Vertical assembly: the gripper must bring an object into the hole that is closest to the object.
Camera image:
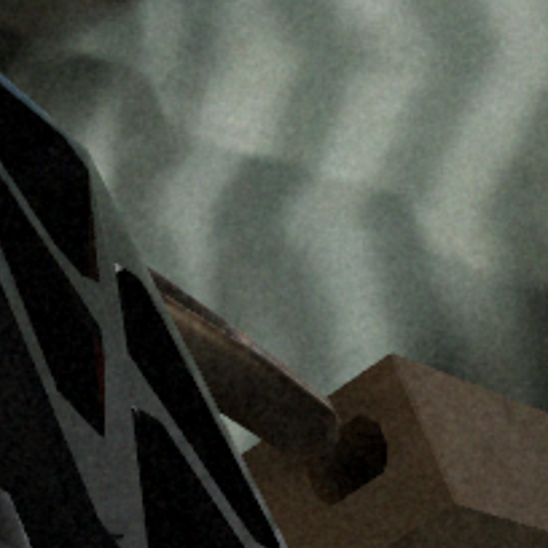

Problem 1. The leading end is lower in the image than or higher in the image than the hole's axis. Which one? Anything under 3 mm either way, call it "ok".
ok
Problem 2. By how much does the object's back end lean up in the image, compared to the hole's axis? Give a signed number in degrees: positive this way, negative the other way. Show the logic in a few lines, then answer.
Leading end at [327, 442]
10 mm back along its center line: [251, 387]
If it were straight, that would be at [255, 419]
The difference has a component of 30.4 px up in the image
At about 13.22 px/mm, that's 30.4 / 13.22 = 2.3 mm
Its back end leans asin(2.3 / 10) = 13° that way, so its leading end points down in the image
Final answer: 13
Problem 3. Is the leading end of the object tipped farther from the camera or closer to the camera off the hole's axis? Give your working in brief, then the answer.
If it were straight, the object would be seen about 35° from end-on
It's seen about 45° from end-on
Its back end leans 45 - 35 = 10° farther from the camera, so its leading end points closer to the camera
Final answer: Closer
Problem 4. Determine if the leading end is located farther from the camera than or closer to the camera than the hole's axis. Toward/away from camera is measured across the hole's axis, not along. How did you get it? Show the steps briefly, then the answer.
Leading end at [327, 442], hole at [346, 459]
Gap along the axis ≈ 0.4 mm
Pushed straight in, it lands at [330, 443]
Its miss has a component of 20.5 px farther from the camera
Scale that way ≈ 10.37 px/mm
Offset = 20.5 / 10.37 = 2.0 mm
Final answer: Farther
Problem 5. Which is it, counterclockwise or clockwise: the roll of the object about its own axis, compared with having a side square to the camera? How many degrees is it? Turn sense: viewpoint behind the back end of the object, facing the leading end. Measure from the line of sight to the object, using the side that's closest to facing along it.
Clockwise, 31°
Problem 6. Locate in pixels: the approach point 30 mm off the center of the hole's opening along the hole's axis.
[109, 387]
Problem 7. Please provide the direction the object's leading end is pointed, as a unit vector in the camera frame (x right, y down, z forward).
[0.63, 0.56, 0.54]
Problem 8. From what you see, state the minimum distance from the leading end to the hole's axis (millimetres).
2.1 mm
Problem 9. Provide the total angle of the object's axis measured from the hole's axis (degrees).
16°
